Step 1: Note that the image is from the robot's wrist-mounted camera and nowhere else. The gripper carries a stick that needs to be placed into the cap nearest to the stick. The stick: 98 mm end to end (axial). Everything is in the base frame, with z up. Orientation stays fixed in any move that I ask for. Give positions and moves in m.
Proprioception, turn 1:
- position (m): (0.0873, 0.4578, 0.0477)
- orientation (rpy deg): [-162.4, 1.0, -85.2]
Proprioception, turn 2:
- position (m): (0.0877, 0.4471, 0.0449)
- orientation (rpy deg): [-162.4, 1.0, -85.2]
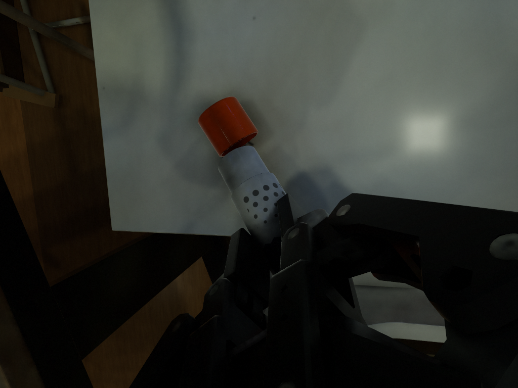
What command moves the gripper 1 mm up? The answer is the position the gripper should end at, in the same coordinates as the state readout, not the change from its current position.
(0.0877, 0.4471, 0.0459)
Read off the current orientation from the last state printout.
[-162.4, 1.0, -85.2]
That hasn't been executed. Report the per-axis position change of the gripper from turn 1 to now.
(0.0004, -0.0107, -0.0028)
